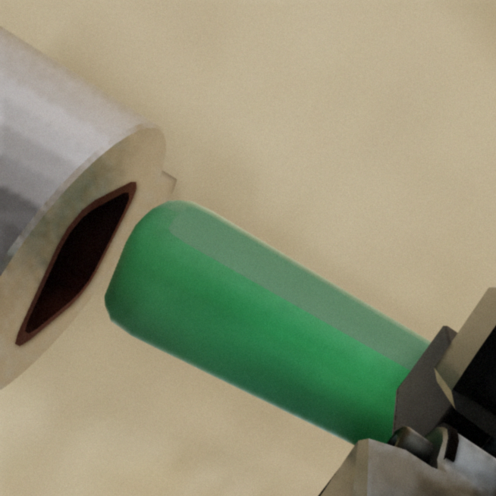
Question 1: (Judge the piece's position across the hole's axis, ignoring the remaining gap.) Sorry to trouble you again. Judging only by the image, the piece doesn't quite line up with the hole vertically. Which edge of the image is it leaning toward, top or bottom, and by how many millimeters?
Top, 5.6 mm

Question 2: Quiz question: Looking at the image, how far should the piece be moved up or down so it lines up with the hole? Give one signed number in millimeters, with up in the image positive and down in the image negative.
-5.6 mm

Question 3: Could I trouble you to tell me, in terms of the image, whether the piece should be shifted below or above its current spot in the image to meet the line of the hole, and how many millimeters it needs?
Below, 5.6 mm
